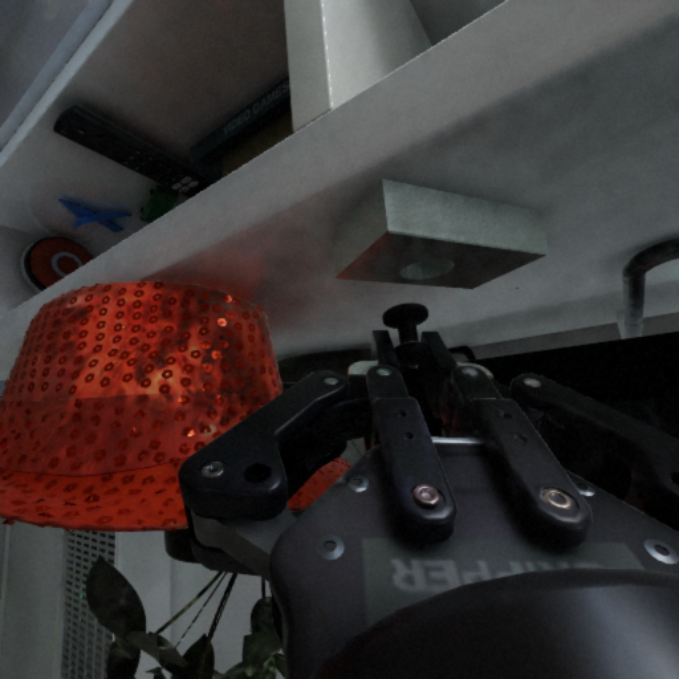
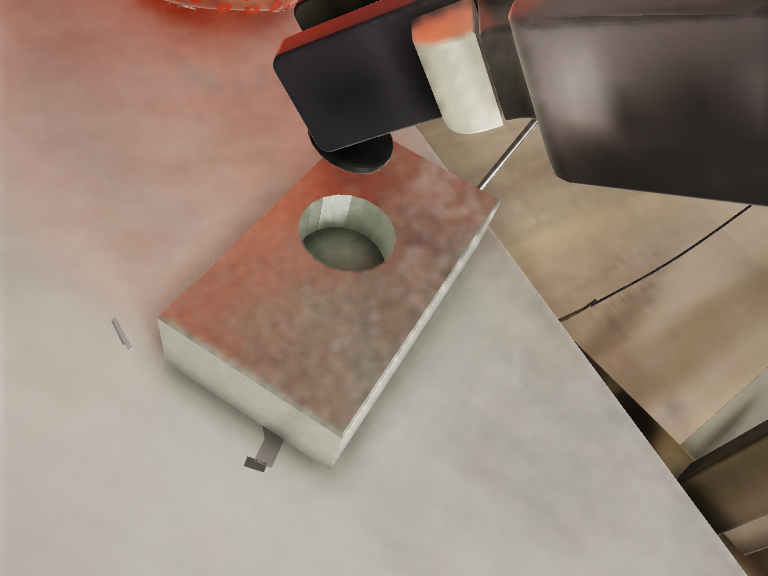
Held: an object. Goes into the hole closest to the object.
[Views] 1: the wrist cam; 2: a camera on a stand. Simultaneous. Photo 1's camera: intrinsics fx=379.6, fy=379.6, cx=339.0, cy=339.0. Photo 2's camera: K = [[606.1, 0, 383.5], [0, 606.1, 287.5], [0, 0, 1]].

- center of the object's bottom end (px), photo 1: [404, 313]
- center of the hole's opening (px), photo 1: [427, 269]
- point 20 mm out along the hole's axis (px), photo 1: [433, 314]
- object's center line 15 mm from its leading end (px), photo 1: [409, 344]
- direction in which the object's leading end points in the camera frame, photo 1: [-0.08, -0.92, 0.39]
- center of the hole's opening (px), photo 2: [347, 231]
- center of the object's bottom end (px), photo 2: [348, 141]
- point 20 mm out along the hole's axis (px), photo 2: [361, 172]
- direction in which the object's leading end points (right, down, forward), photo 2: [-0.40, 0.51, 0.77]
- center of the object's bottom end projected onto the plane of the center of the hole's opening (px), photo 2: [338, 194]
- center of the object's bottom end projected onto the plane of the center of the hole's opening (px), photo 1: [400, 275]
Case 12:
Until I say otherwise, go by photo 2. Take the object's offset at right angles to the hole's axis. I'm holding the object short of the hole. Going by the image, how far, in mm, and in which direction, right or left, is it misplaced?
4.2 mm, left
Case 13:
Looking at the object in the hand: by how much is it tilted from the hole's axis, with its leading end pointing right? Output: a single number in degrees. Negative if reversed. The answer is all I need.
-12.0
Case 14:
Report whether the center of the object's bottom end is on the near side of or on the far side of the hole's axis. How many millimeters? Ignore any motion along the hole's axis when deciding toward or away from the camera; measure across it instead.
far side, 11.2 mm
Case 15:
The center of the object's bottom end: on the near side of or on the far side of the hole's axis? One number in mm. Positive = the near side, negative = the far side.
-11.2
